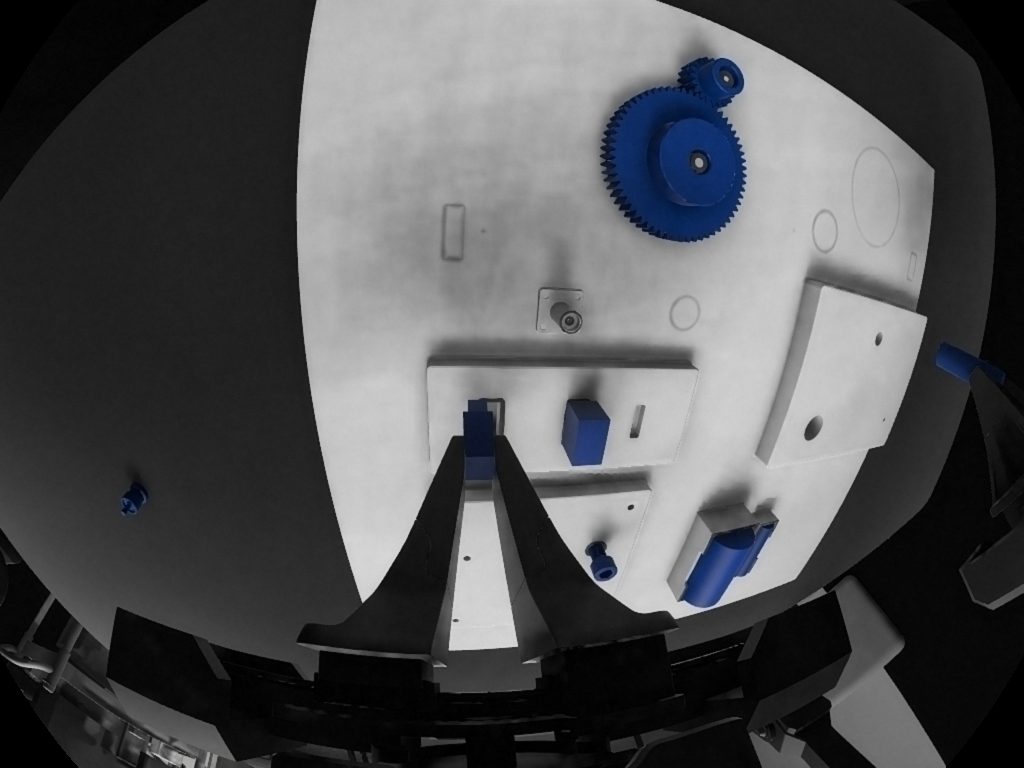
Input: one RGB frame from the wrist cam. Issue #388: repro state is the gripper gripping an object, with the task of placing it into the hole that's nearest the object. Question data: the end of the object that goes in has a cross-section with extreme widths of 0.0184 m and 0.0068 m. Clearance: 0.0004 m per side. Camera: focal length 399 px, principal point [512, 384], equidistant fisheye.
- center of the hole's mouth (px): [490, 423]
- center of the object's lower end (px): [477, 421]
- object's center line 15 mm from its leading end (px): [478, 446]
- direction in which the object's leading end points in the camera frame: [-0.10, -0.48, 0.87]
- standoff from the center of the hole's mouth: 11.0 mm
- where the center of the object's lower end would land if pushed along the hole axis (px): [475, 407]
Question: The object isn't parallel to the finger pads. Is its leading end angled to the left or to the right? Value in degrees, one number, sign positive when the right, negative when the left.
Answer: +0.2
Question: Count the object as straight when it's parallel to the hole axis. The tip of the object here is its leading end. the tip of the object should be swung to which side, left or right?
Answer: left
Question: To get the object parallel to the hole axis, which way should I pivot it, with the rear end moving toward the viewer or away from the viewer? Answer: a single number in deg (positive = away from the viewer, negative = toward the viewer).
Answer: -4.4
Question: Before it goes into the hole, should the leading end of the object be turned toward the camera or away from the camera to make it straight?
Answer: away
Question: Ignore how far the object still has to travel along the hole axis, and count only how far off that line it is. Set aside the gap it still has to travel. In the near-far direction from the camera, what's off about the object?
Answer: It's too near the camera.
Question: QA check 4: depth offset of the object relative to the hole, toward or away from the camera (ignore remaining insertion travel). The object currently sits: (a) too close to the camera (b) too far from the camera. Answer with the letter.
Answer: a
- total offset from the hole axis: 9.7 mm
